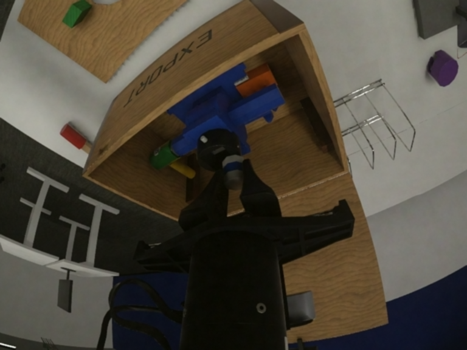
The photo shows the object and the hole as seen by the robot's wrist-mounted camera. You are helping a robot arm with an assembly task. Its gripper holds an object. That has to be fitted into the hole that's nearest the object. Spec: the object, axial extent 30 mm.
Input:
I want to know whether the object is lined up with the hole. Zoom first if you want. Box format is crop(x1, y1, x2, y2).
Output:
crop(180, 100, 290, 210)
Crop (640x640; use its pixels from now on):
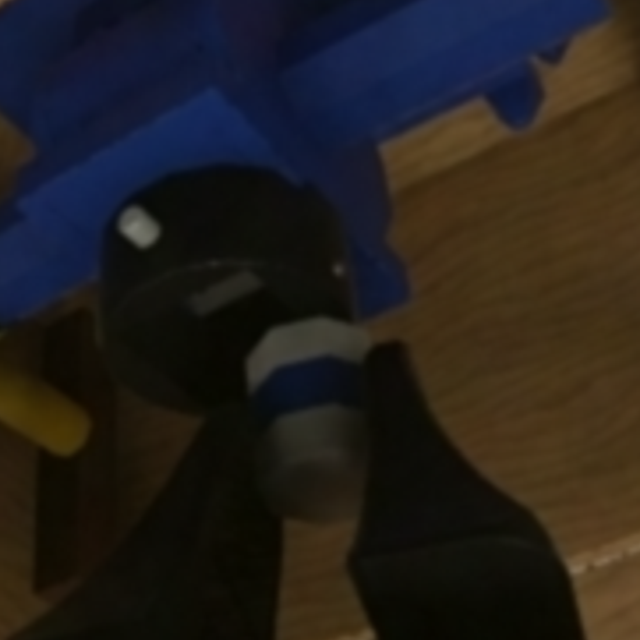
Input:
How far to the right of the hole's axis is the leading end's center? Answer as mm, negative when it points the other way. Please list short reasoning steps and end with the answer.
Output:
Leading end at (312, 351), hole at (228, 346)
Gap along the axis ≈ 0.7 mm
Pushed straight in, it lands at (312, 348)
Its miss has a component of 83.0 px to the right
Scale that way ≈ 5.68 px/mm
Offset = 83.0 / 5.68 = 14.6 mm
Final answer: 14.6
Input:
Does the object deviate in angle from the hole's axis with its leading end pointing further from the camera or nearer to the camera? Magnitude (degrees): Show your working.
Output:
Leading end at (312, 351)
30 mm back along its center line: (329, 495)
If it were straight, that would be at (328, 496)
The difference has a component of 0.1 px nearer to the camera
At about 3.16 px/mm, that's 0.1 / 3.16 = 0.0 mm
Its back end leans asin(0.0 / 30) = 0° that way
Final answer: 0°
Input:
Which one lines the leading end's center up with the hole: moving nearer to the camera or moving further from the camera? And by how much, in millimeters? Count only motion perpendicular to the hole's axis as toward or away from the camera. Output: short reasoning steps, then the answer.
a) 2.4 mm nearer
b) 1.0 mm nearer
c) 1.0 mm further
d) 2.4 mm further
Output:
Leading end at (312, 351), hole at (228, 346)
Gap along the axis ≈ 0.7 mm
Pushed straight in, it lands at (312, 348)
Its miss has a component of 8.5 px further from the camera
Scale that way ≈ 3.5 px/mm
Offset = 8.5 / 3.5 = 2.4 mm
Final answer: a
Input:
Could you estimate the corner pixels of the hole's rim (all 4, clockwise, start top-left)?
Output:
(111, 336), (246, 268), (341, 357), (213, 414)
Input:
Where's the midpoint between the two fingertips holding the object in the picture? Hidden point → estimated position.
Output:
(323, 430)
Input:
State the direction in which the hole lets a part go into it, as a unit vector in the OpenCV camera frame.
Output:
[-0.09, -0.83, 0.56]
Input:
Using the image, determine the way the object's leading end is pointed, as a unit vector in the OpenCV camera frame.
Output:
[-0.09, -0.82, 0.56]
